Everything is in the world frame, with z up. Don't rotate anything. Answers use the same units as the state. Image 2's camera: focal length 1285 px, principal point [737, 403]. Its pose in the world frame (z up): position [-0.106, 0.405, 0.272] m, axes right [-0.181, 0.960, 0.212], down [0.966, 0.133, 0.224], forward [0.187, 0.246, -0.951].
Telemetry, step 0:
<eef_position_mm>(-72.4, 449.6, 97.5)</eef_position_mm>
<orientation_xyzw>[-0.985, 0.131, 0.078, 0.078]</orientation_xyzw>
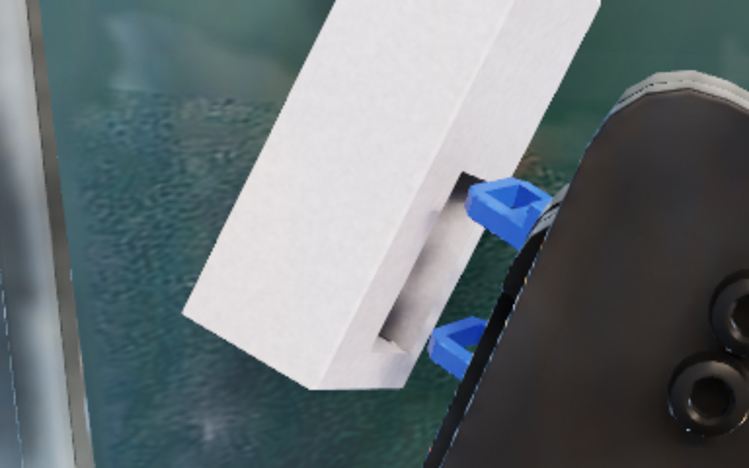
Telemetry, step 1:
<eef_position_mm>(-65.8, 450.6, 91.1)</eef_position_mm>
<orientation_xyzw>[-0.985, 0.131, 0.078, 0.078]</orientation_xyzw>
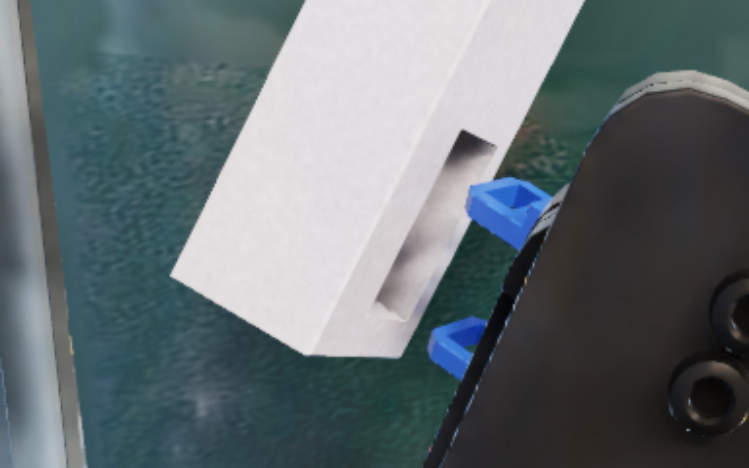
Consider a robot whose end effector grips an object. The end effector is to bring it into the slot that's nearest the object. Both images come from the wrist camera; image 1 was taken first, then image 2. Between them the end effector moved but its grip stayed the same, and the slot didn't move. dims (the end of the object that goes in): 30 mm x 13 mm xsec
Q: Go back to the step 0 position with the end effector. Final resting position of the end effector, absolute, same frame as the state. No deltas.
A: (-72.4, 449.6, 97.5)
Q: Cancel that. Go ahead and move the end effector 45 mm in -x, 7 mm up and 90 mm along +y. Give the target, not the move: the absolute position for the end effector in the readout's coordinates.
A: (-110.8, 540.6, 98.1)
